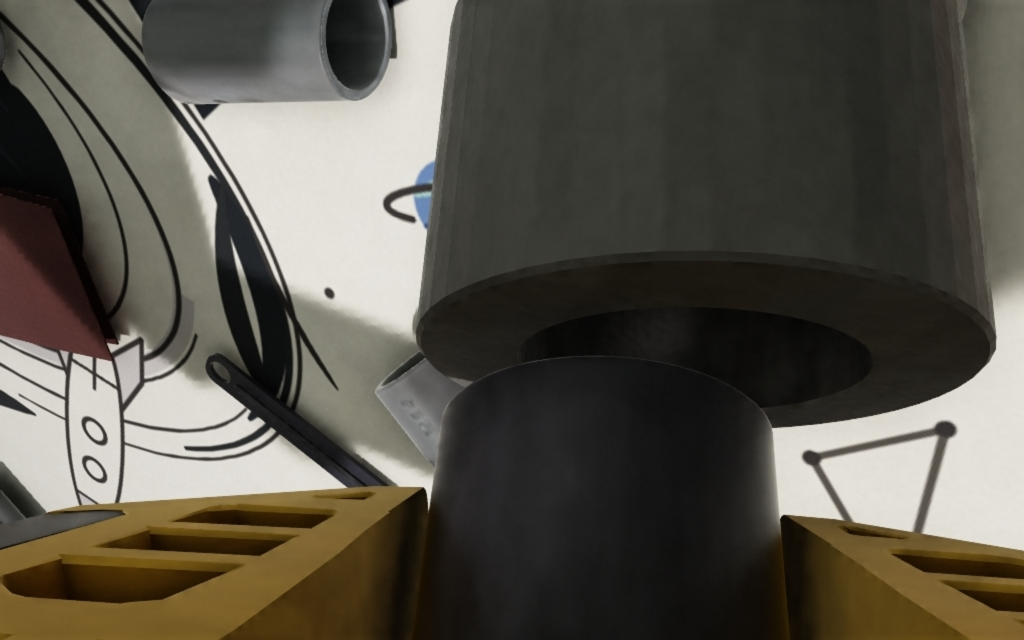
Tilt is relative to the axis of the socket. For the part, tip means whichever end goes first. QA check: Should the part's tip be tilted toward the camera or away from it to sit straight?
The tip should be tilted 13° toward the camera.

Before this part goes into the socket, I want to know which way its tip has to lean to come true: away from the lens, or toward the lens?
Toward the lens

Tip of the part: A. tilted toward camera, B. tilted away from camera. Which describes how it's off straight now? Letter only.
B

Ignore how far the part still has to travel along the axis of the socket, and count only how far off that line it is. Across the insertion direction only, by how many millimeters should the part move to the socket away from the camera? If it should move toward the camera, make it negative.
+3.8 mm

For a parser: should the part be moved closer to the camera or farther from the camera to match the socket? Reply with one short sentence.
It should be moved farther from the camera.

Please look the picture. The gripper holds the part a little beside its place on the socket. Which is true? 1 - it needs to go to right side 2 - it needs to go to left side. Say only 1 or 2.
1

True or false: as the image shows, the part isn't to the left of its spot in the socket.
False

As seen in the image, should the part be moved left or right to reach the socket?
Right
